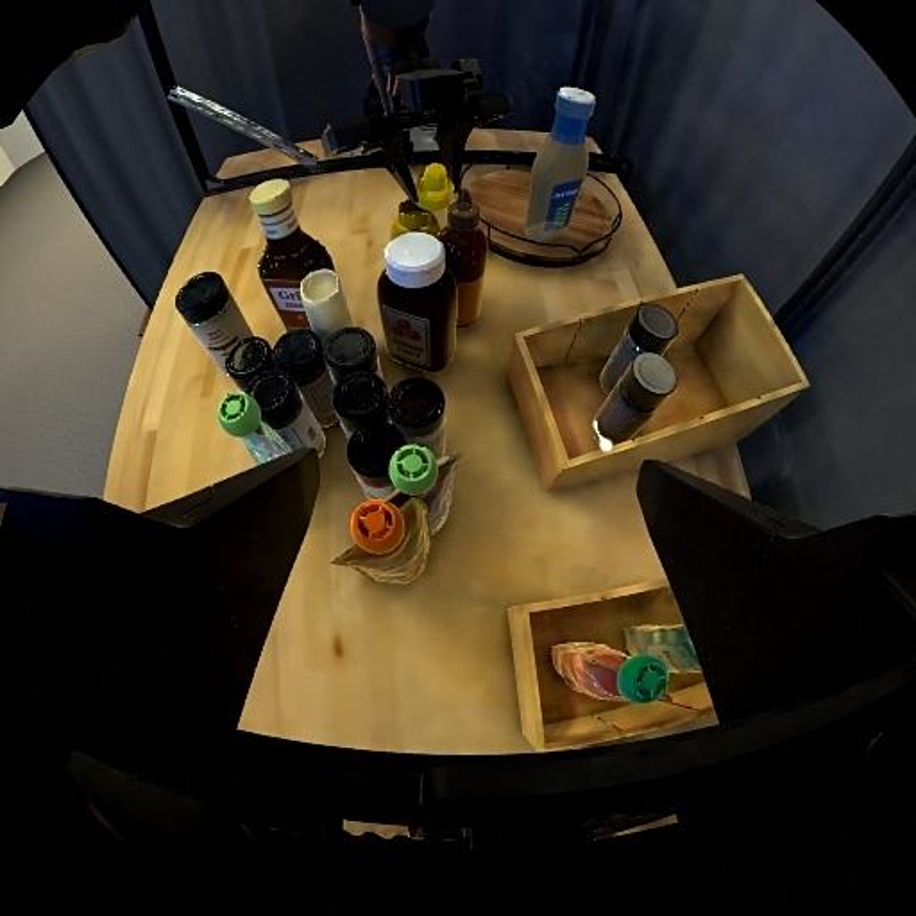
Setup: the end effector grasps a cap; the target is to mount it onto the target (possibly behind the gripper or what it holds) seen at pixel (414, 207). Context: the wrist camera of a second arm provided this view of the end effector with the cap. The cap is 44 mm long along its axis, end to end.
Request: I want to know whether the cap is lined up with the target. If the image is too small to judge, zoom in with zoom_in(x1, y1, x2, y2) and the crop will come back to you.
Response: zoom_in(360, 90, 540, 270)
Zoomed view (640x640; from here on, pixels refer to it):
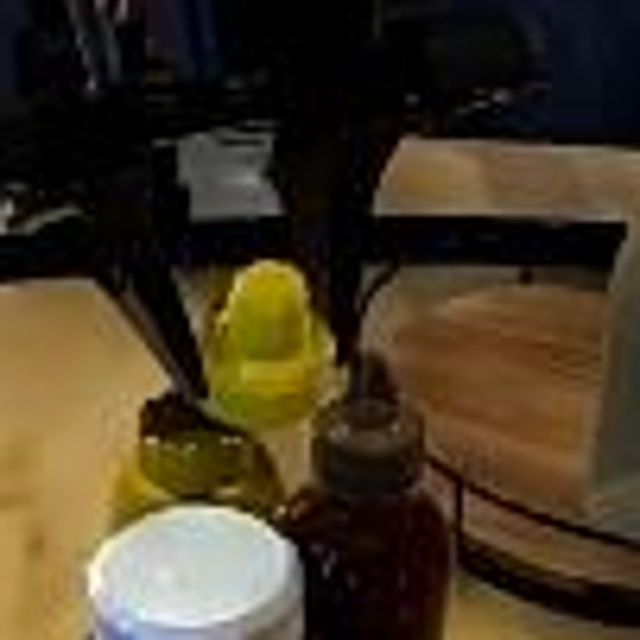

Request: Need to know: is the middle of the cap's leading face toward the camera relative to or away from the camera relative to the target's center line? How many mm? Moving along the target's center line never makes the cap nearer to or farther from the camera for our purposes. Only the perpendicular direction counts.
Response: Unclear from this view: probably between 2.0 mm toward and 12.0 mm away. I'd look again from closer, or from another side.

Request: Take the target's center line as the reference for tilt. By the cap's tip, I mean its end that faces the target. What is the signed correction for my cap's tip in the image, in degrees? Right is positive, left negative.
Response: 4°

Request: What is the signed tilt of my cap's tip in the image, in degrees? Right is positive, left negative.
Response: -4°

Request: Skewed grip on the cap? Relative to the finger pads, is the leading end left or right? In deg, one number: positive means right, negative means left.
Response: 0

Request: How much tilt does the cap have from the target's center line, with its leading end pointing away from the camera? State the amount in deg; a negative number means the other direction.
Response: 15
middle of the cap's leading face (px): (258, 380)
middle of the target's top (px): (195, 416)
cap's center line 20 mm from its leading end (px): (263, 336)
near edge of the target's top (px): (195, 451)
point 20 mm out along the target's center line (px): (193, 362)
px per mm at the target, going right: 3.4
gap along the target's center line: 6.7 mm
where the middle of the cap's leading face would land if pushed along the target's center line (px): (258, 398)
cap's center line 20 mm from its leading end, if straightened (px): (258, 325)
